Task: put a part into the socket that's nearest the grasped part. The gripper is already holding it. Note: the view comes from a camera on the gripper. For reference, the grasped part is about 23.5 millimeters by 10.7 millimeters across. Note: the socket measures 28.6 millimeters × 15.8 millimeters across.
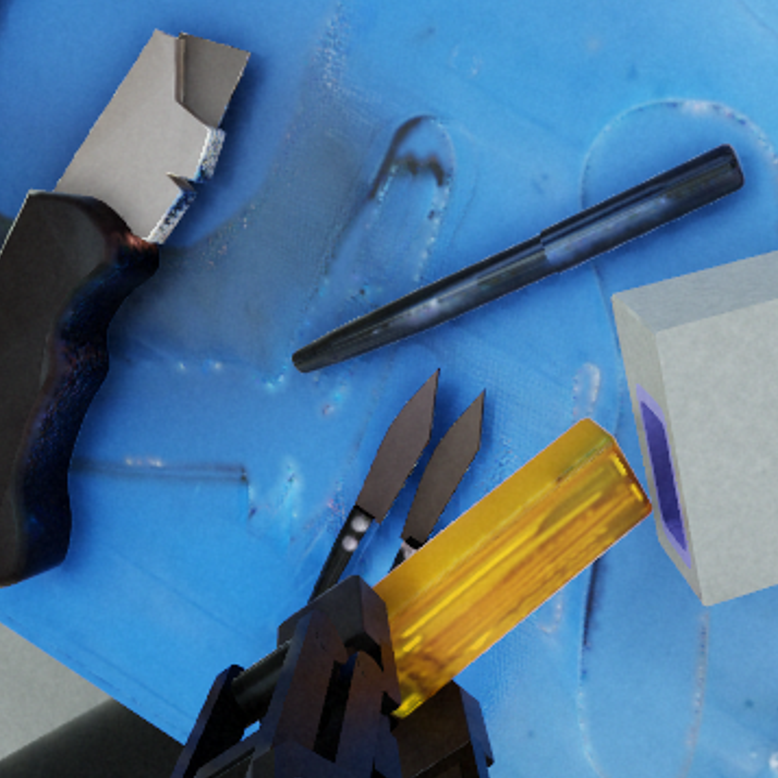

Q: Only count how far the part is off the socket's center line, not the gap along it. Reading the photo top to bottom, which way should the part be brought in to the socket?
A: Toward the bottom

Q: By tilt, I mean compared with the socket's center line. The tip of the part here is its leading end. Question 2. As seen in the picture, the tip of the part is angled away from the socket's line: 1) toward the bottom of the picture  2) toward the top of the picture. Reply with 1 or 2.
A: 2

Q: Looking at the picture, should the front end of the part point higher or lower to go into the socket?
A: lower
